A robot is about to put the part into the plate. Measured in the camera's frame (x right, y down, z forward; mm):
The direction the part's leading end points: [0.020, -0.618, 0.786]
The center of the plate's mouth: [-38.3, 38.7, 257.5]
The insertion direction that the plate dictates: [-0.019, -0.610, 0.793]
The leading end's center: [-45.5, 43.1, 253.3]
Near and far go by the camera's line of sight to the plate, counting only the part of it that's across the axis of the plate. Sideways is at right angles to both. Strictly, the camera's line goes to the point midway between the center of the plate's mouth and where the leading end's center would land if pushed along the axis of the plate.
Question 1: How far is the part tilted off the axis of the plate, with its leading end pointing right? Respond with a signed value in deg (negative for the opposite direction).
2

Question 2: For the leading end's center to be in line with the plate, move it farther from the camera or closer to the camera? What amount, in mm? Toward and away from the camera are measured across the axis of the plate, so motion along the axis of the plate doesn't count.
Closer, 2.3 mm

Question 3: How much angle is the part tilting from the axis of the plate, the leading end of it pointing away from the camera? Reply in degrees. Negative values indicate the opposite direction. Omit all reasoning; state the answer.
-1

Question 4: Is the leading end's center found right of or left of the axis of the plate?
Left
